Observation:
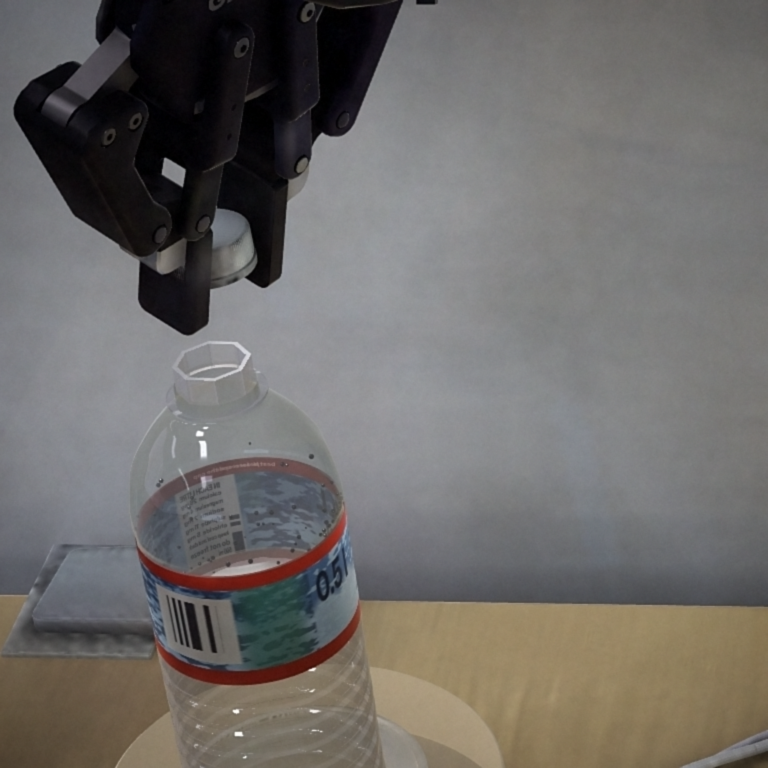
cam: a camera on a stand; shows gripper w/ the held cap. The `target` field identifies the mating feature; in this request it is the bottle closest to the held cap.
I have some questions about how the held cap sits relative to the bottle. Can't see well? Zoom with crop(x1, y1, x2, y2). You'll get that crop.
crop(100, 210, 320, 430)
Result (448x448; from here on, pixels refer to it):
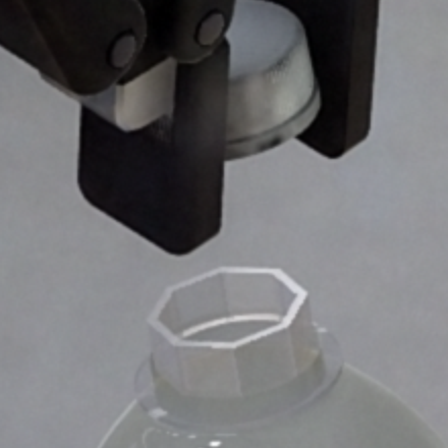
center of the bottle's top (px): (227,306)
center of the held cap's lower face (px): (221,115)
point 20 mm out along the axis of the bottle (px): (205,187)
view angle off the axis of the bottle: 60°
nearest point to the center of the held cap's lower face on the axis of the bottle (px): (196,137)
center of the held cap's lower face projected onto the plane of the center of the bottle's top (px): (250,284)

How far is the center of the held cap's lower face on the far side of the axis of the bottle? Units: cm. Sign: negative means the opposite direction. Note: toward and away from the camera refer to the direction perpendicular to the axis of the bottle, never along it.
+0.5

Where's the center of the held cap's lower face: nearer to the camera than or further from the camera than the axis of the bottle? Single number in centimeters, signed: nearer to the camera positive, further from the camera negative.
-0.5

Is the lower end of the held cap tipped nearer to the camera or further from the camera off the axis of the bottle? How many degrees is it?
nearer, 1°
